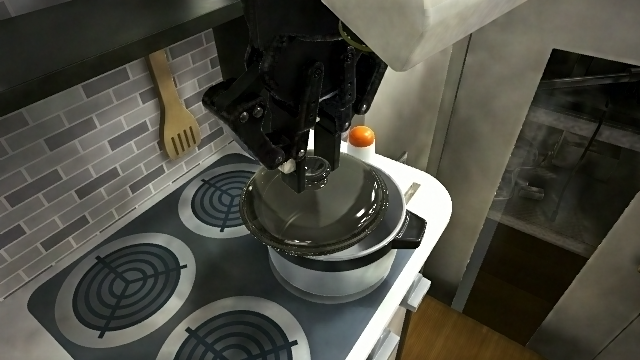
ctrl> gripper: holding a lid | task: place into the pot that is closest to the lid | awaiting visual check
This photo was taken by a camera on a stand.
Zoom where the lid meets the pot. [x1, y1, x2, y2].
[140, 40, 450, 350]
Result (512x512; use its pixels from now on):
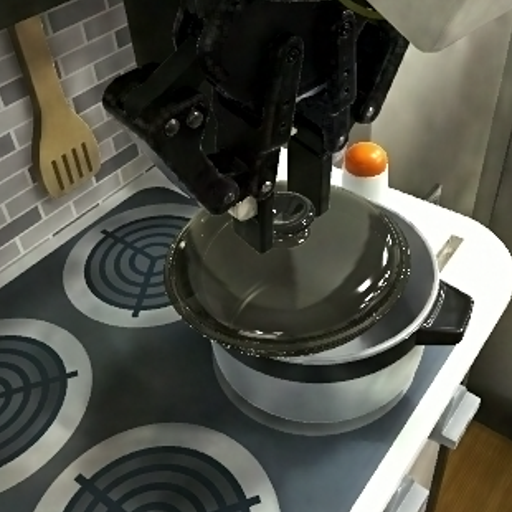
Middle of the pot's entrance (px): [317, 263]
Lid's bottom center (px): [287, 270]
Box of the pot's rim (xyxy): [203, 193, 433, 355]
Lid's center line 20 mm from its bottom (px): [284, 239]
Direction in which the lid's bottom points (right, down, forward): [0.06, 0.77, 0.64]
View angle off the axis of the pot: 46 degrees
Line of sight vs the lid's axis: 47 degrees
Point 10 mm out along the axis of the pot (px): [317, 249]
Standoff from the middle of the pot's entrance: 8 mm
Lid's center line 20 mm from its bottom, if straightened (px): [286, 240]
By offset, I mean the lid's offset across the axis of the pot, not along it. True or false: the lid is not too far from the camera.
True
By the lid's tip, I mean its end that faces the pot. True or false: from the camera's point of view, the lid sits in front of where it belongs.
True
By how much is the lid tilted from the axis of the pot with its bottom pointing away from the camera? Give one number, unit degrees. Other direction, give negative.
-1
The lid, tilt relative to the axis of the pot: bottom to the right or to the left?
Right
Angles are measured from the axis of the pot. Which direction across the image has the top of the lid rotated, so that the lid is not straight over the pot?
Left
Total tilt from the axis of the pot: 2 degrees
